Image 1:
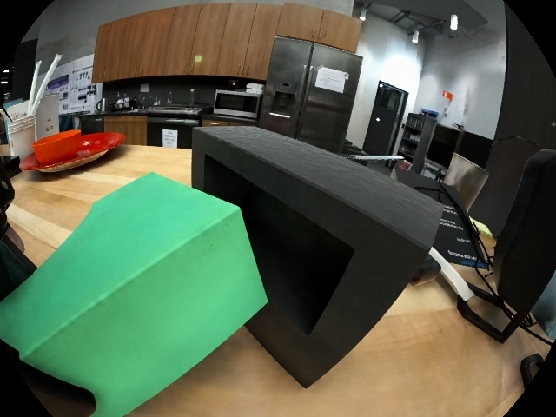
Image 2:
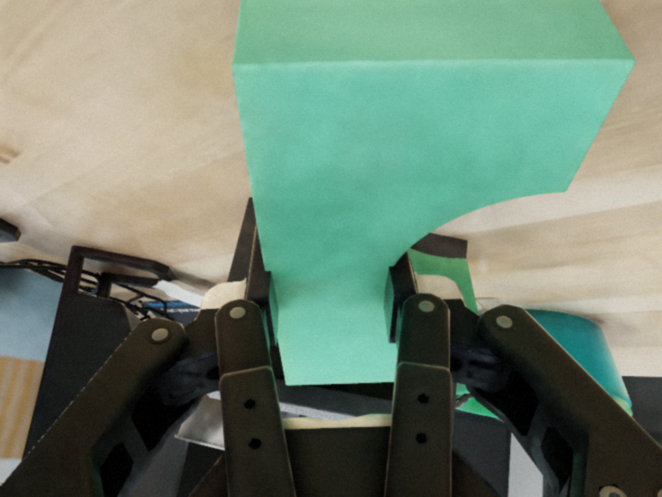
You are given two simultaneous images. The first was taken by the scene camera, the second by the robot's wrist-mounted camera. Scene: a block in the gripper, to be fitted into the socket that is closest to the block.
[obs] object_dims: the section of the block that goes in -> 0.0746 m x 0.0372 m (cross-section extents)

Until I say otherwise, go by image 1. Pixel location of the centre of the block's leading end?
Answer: (194, 223)
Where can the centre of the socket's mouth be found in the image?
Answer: (246, 233)
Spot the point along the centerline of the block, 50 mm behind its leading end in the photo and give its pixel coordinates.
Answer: (90, 291)
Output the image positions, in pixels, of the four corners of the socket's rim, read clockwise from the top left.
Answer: (204, 152), (355, 249), (308, 336), (204, 226)
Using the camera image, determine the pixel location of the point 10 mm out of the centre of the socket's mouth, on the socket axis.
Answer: (224, 241)
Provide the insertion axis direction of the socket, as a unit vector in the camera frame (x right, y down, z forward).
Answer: [0.73, -0.22, 0.64]
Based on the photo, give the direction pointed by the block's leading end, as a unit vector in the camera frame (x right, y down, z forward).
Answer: [0.66, -0.47, 0.59]
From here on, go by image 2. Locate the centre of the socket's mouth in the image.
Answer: (333, 342)
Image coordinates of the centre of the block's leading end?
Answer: (372, 342)
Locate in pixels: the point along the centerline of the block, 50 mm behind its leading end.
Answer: (381, 280)
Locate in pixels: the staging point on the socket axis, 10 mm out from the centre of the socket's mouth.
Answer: (336, 337)
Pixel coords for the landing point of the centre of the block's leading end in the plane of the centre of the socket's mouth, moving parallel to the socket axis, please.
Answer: (366, 349)
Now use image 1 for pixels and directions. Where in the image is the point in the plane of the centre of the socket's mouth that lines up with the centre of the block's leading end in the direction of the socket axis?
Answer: (226, 214)
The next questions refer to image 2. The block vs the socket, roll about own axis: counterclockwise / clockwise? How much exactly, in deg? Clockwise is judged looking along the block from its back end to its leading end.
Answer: counterclockwise, 11 degrees
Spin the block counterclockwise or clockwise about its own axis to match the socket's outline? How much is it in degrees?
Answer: clockwise, 11 degrees
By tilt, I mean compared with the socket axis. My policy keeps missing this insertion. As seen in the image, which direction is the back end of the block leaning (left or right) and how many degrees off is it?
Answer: Left, 5 degrees
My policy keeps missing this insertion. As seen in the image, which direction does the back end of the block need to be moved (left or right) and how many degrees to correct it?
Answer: Right, 5 degrees
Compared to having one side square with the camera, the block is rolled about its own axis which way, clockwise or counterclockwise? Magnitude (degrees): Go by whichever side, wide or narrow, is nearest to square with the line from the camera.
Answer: counterclockwise, 12 degrees
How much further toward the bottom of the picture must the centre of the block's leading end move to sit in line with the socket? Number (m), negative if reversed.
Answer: -0.0028
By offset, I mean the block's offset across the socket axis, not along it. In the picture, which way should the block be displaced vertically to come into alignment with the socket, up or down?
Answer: Up
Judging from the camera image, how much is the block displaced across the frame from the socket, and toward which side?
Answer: 15.2 mm toward the right
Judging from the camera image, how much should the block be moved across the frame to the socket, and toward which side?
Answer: 15.2 mm toward the left
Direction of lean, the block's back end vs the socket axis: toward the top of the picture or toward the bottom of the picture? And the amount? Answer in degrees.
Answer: up, 14 degrees
